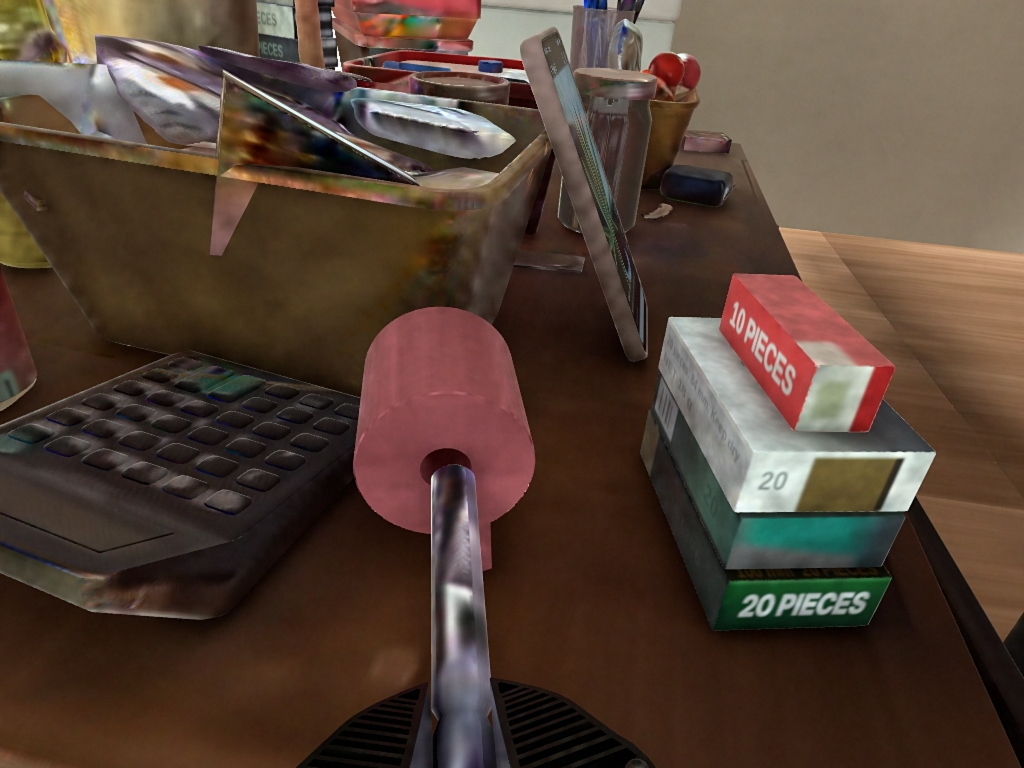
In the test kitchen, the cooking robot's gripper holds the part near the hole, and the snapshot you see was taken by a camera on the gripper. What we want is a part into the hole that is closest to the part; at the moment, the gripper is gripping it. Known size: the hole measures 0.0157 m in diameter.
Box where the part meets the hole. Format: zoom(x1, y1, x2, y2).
zoom(370, 440, 570, 640)
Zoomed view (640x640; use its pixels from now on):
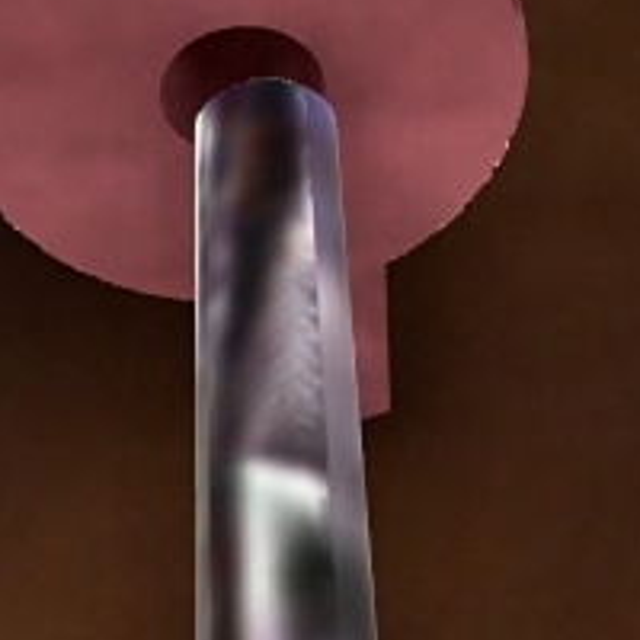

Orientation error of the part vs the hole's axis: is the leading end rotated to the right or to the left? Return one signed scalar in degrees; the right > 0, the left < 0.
+2

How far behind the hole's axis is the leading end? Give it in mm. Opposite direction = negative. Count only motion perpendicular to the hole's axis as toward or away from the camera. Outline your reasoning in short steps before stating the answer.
Leading end at [265, 104], hole at [242, 92]
Gap along the axis ≈ 4.4 mm
Pushed straight in, it lands at [262, 75]
Its miss has a component of 14.9 px toward the viewer
Scale that way ≈ 8.23 px/mm
Offset = 14.9 / 8.23 = 1.8 mm
So: -1.8

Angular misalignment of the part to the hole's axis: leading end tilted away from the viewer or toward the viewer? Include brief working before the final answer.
If it were straight, the part would be seen about 39° from end-on
It's seen about 51° from end-on
Its back end leans 51 - 39 = 12° away from the viewer, so its leading end points toward the viewer
So: toward
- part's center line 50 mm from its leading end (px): [285, 613]
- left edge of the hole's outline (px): [159, 99]
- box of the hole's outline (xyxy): [160, 26, 324, 155]
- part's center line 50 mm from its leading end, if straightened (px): [299, 531]
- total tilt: 12°
